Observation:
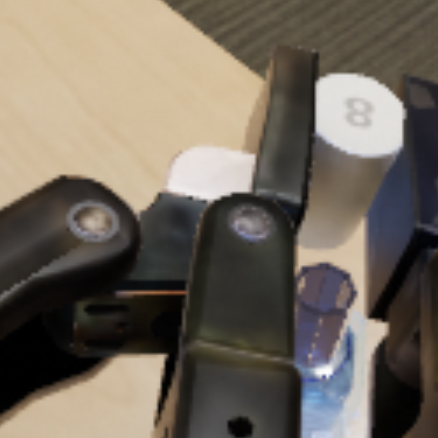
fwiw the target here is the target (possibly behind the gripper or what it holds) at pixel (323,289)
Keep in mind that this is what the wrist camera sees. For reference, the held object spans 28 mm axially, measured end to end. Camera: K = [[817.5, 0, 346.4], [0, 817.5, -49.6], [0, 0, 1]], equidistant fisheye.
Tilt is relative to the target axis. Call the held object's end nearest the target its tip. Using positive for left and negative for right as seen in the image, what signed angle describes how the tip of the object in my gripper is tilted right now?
8.5°

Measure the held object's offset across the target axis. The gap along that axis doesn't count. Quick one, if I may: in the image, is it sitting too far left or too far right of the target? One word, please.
left
